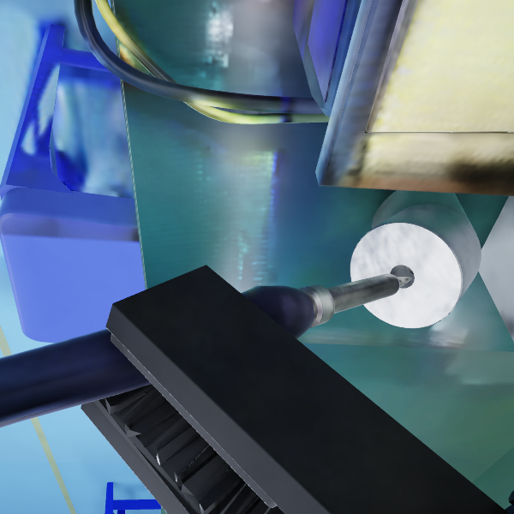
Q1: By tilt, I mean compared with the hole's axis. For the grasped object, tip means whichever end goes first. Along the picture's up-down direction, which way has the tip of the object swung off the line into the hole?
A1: Downward
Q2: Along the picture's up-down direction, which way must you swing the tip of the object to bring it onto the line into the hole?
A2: Upward
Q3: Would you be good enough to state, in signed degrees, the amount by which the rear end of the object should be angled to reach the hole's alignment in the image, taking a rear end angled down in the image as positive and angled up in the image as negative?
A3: +7°
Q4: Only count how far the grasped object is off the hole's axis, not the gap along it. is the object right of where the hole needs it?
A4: yes
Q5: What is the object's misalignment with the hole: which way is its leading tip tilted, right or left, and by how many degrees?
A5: Right, 12 degrees
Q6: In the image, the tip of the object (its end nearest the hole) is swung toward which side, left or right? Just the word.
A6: right
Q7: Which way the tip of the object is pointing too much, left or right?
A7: It points too much to the right.
